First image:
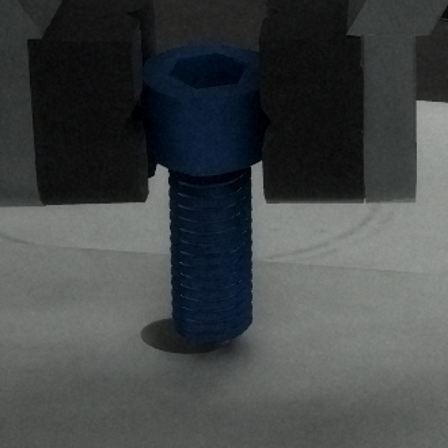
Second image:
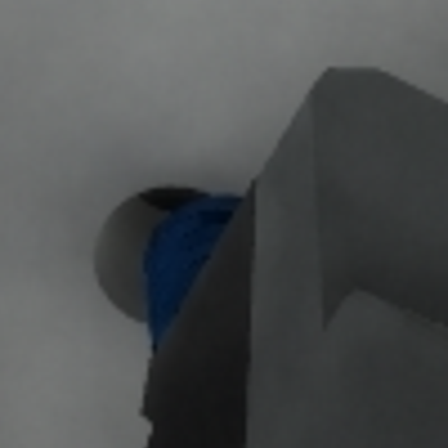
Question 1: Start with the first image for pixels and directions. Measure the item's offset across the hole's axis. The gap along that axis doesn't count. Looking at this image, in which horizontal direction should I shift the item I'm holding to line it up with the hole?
To the left.
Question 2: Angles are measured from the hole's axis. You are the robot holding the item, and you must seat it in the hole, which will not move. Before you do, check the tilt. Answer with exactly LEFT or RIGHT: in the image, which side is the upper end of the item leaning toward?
LEFT
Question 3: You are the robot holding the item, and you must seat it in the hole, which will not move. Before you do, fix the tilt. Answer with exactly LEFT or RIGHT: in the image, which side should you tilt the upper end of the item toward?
RIGHT
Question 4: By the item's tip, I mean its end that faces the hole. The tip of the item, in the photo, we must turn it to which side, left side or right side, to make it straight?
left
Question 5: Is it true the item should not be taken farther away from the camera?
No
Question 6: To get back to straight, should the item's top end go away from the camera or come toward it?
Away
